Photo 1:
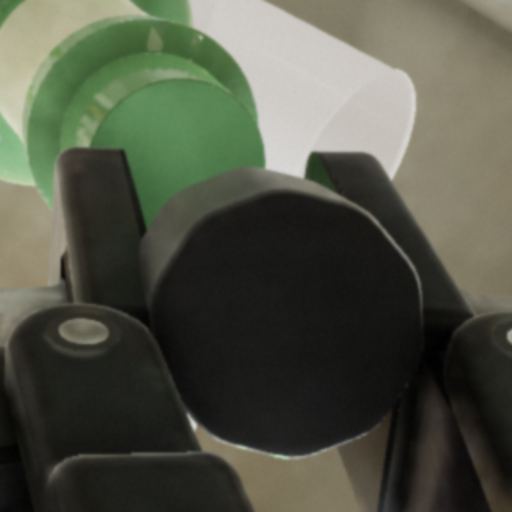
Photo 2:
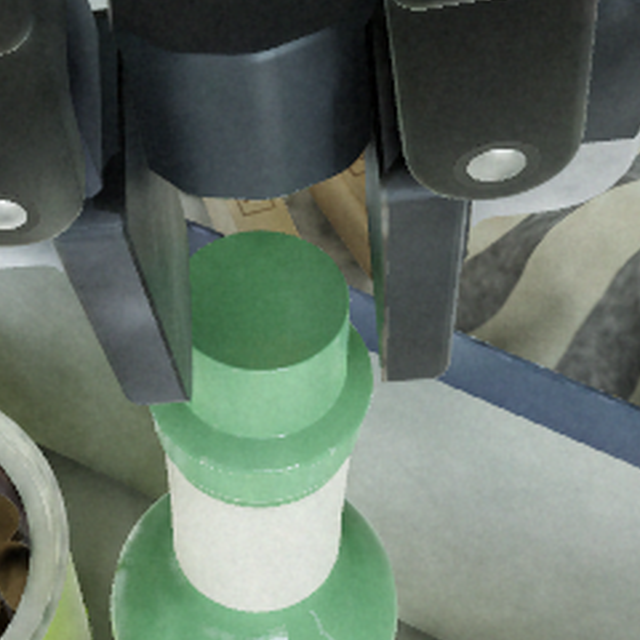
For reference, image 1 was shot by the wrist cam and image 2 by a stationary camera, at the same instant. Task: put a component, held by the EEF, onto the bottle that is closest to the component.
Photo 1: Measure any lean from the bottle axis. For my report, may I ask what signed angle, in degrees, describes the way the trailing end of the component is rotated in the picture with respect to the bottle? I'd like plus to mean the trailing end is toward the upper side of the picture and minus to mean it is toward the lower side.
+6°

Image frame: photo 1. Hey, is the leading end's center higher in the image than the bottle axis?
No

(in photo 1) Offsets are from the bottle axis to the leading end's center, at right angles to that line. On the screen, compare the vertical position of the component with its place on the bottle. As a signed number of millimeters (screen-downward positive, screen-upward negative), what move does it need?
-3.4 mm

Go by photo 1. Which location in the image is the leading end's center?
(252, 289)

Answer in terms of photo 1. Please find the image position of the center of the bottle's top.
(176, 168)

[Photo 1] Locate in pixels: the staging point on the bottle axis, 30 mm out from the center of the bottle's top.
(259, 250)

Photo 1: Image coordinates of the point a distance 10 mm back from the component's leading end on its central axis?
(274, 315)

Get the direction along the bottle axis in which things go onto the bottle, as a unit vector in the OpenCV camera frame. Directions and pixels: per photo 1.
[-0.09, -0.21, 0.97]

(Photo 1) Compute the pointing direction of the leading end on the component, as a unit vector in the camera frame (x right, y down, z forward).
[0.02, -0.10, 0.99]

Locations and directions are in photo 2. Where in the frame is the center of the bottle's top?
(260, 297)

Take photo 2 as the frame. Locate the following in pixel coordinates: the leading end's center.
(257, 119)

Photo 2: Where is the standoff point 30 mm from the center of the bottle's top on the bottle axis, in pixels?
(263, 98)

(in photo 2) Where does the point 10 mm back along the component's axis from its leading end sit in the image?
(243, 25)

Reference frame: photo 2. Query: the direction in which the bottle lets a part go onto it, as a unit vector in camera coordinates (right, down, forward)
[0.03, 0.55, 0.84]

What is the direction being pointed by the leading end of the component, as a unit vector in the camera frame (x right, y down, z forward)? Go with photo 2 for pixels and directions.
[0.15, 0.63, 0.76]

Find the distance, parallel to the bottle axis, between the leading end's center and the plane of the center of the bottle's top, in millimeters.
30.7 mm

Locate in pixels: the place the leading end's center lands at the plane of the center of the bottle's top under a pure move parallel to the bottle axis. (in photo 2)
(255, 322)

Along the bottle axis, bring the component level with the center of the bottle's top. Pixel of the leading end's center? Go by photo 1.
(169, 199)

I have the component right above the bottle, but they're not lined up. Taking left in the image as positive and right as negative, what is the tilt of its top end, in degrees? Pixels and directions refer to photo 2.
7°

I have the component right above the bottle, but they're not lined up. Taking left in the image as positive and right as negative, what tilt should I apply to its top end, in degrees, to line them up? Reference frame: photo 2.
-7°

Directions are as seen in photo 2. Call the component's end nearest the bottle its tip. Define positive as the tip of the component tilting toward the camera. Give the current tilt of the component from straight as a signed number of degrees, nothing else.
6

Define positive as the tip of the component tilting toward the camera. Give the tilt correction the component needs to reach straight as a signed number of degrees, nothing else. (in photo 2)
-6
